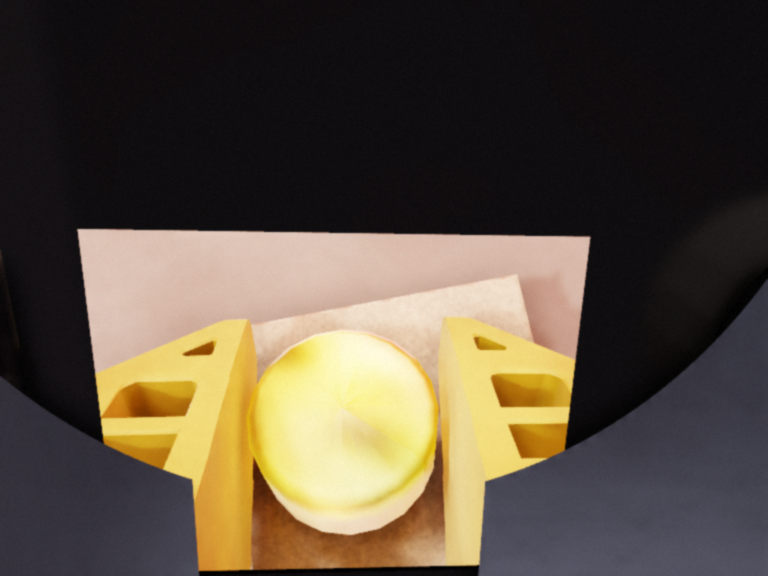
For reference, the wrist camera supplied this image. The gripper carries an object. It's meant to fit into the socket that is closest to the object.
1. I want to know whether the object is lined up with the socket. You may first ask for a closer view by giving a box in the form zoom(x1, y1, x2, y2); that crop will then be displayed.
zoom(200, 266, 510, 576)
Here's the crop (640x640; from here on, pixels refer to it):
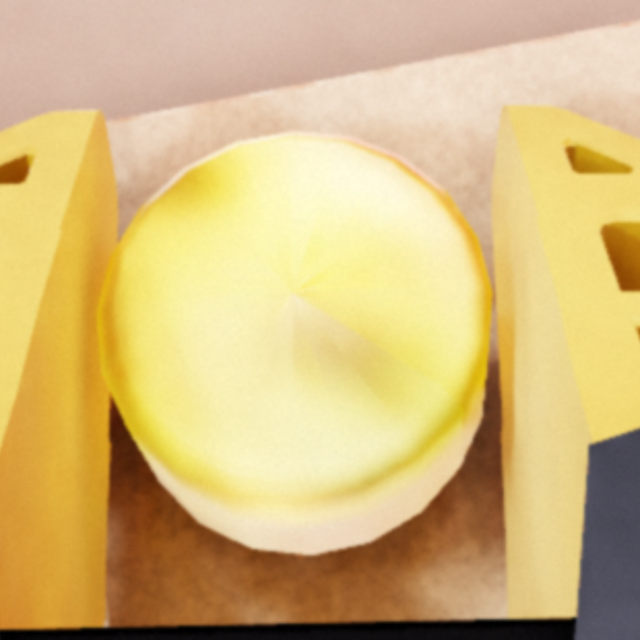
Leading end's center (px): (308, 370)
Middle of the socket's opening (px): (316, 367)
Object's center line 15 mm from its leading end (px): (294, 302)
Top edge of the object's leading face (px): (315, 210)
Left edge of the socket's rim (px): (145, 367)
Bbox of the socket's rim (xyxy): [145, 195, 487, 549]
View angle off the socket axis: 4 deg
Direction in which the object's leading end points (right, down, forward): [0.03, 0.56, 0.83]
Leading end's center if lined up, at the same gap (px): (309, 368)
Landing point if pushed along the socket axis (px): (315, 369)

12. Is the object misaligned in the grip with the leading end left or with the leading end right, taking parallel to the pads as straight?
Right

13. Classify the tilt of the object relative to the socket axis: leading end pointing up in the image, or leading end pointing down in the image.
Down
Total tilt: 21 deg
